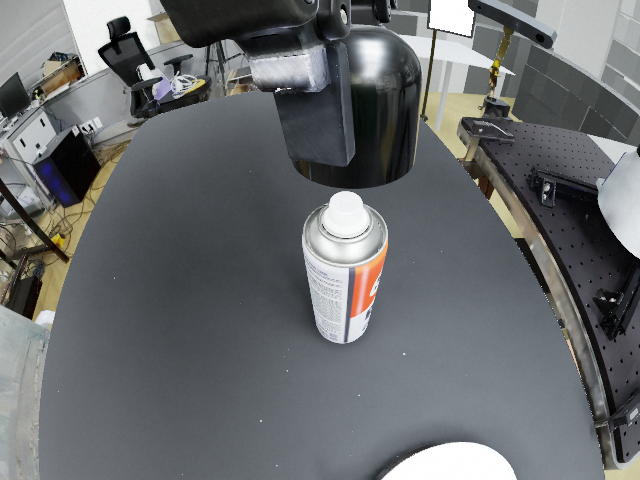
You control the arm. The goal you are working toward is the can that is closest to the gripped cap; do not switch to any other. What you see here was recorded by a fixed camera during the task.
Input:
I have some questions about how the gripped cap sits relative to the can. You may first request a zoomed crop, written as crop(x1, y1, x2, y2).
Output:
crop(220, 0, 510, 290)
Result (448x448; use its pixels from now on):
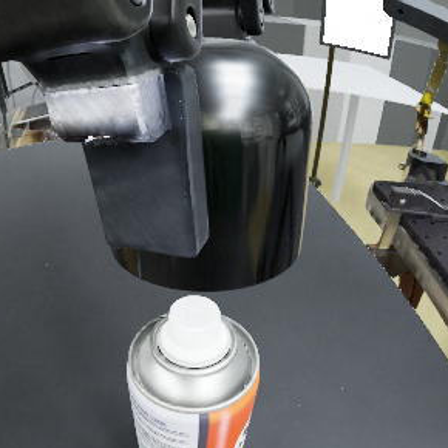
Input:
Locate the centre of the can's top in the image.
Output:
[194, 311]
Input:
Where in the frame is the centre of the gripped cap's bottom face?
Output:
[205, 232]
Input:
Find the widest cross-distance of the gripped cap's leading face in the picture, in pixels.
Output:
191 px
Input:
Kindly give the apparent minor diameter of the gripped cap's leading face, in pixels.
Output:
101 px
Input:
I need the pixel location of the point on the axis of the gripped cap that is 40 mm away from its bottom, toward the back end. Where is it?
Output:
[201, 91]
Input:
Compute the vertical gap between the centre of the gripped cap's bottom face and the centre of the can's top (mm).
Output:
35.3 mm
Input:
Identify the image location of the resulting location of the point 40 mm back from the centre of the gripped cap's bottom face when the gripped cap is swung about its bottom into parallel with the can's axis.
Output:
[208, 92]
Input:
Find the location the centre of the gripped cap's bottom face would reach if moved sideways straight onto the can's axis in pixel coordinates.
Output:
[196, 223]
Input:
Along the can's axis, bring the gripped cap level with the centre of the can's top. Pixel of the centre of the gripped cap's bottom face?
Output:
[202, 321]
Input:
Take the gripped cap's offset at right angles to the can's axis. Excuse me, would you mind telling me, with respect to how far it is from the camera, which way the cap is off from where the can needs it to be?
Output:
Too near the camera
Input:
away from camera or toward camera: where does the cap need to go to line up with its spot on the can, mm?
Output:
away from camera, 4.8 mm
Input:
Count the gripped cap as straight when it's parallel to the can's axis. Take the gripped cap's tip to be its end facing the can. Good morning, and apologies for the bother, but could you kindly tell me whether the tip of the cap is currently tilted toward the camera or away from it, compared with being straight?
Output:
Toward
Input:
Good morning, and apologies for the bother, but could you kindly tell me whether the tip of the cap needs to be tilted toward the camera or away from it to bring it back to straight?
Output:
Away
